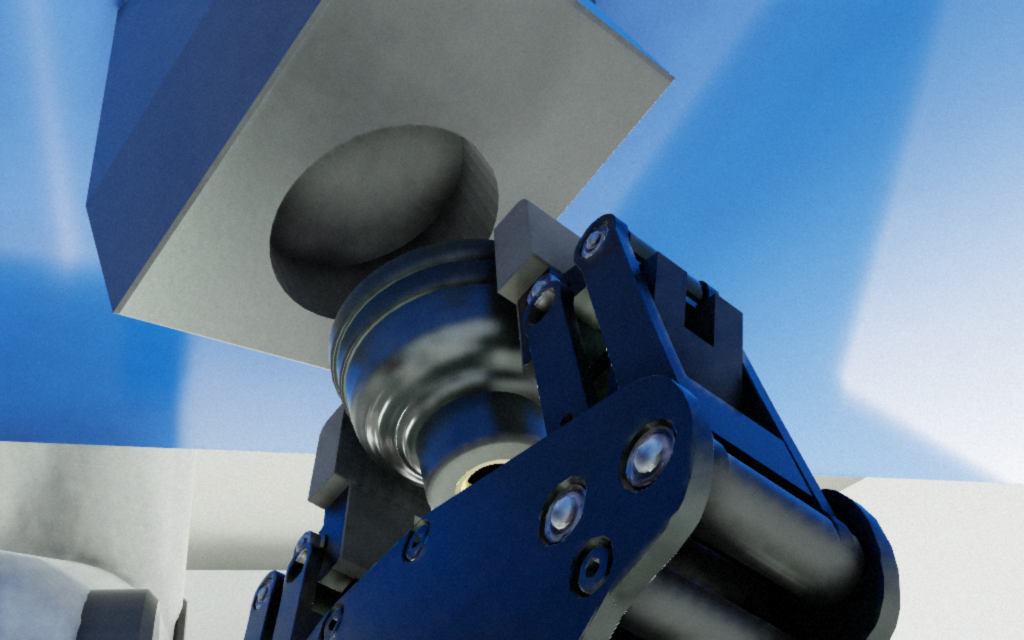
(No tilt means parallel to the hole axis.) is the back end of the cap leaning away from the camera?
no
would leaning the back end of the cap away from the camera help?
yes
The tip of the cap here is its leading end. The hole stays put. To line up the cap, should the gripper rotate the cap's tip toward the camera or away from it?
Rotate the tip 8° toward the camera.
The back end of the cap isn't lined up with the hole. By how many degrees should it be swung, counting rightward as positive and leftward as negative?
+11°
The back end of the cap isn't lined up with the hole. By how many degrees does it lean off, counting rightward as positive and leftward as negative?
-11°
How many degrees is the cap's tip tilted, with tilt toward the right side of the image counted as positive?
11°
